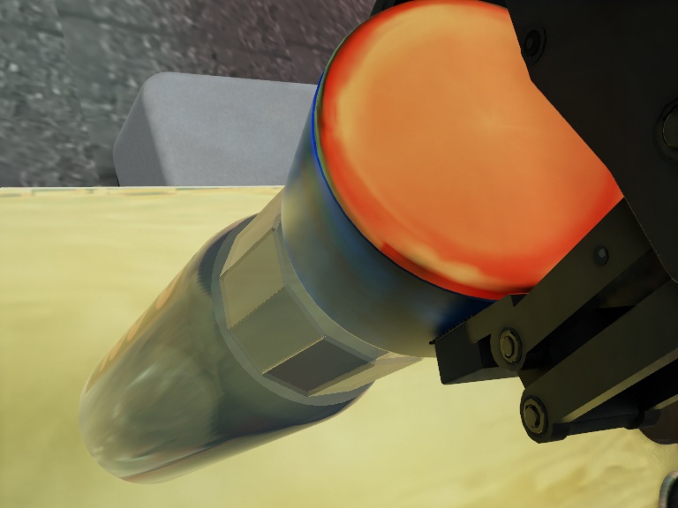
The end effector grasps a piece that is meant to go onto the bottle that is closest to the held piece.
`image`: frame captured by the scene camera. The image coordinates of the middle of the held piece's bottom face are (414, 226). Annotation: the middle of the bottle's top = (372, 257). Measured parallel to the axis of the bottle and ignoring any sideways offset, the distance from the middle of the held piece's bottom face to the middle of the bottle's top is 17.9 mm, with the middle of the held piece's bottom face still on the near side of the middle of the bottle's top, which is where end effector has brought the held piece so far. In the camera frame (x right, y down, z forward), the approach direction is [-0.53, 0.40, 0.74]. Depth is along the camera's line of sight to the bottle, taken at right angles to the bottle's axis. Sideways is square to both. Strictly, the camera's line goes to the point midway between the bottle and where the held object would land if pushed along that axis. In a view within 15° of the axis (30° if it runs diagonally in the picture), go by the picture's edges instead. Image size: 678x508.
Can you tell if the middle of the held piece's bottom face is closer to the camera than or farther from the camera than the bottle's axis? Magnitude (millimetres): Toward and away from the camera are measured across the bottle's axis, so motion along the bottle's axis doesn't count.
closer, 0.1 mm

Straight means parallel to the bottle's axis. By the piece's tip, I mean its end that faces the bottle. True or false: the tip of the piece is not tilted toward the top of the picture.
True

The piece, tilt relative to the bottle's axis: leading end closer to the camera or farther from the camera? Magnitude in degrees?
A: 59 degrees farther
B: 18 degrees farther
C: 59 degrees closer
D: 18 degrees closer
B

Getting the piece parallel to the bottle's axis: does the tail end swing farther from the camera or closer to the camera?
farther
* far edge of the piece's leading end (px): (498, 160)
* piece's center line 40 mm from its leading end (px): (488, 128)
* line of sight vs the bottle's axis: 44 degrees
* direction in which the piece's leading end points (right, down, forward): [-0.21, 0.39, 0.90]
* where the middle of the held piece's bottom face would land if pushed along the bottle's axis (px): (371, 256)
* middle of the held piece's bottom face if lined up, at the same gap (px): (416, 227)
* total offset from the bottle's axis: 0.4 mm
